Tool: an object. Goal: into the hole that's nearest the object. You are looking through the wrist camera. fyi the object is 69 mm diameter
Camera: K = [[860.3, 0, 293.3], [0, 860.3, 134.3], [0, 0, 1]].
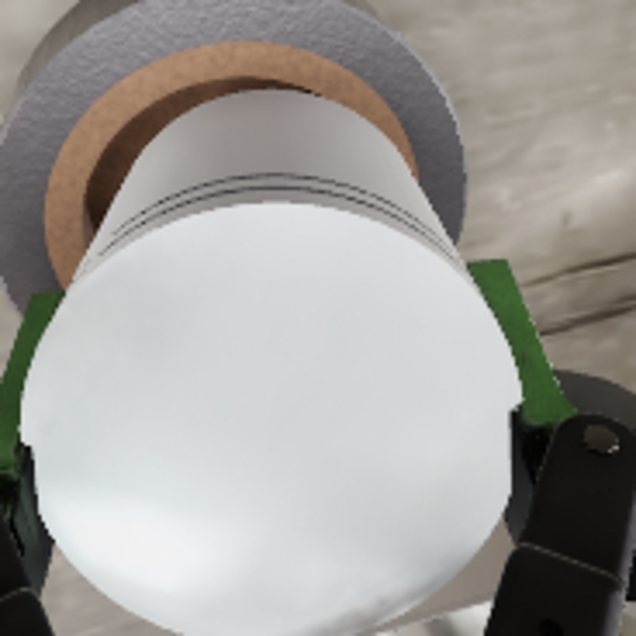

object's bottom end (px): (270,243)
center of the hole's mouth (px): (238,220)
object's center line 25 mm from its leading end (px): (271,291)
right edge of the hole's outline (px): (384,180)
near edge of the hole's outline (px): (200,82)
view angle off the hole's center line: 31°
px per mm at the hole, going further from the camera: 3.8
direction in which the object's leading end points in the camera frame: [-0.03, -0.25, 0.97]
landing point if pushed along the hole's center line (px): (264,220)
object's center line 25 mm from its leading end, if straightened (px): (290,310)

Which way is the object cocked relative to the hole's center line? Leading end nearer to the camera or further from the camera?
further

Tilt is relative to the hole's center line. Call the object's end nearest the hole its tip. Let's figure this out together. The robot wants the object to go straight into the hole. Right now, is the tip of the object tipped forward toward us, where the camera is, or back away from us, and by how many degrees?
Back away from us, 12 degrees.

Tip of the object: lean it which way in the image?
Left

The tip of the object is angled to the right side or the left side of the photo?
It is angled to the right side.

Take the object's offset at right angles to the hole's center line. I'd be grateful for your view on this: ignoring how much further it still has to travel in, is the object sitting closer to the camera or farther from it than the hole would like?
farther

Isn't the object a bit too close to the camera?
No
